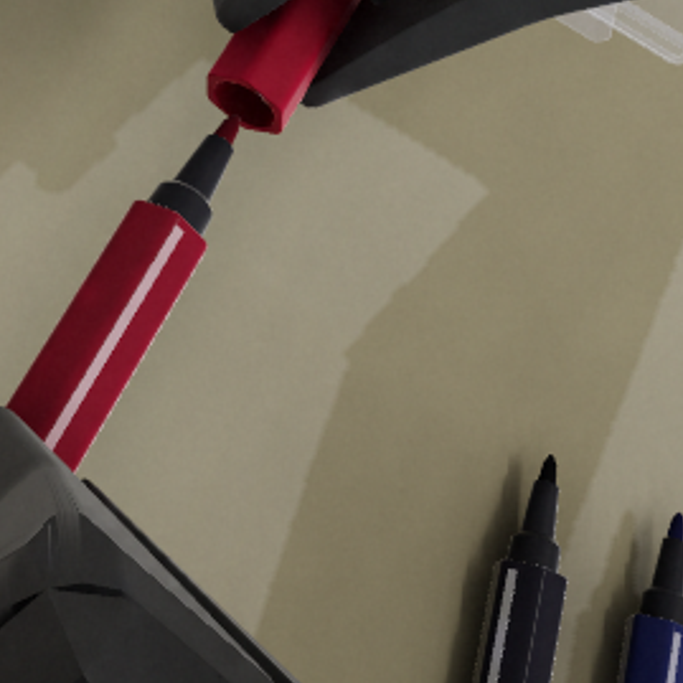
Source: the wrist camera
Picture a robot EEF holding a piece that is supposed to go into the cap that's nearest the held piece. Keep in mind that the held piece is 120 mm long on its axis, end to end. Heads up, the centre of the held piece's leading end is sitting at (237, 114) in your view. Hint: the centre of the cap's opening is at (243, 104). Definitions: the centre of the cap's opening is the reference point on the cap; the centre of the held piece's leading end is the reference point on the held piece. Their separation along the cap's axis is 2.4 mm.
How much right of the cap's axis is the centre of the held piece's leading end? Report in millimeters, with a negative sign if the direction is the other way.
0

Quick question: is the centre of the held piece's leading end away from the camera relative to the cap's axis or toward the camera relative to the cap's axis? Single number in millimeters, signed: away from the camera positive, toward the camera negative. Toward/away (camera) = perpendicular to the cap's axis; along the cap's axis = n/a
-2

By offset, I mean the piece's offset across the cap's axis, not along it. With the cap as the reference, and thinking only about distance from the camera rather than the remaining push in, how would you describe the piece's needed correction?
Further from the camera

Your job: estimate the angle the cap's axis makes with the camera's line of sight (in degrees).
63°

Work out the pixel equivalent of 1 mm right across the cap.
8.3

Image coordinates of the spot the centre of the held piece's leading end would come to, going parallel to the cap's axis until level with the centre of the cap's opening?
(247, 99)
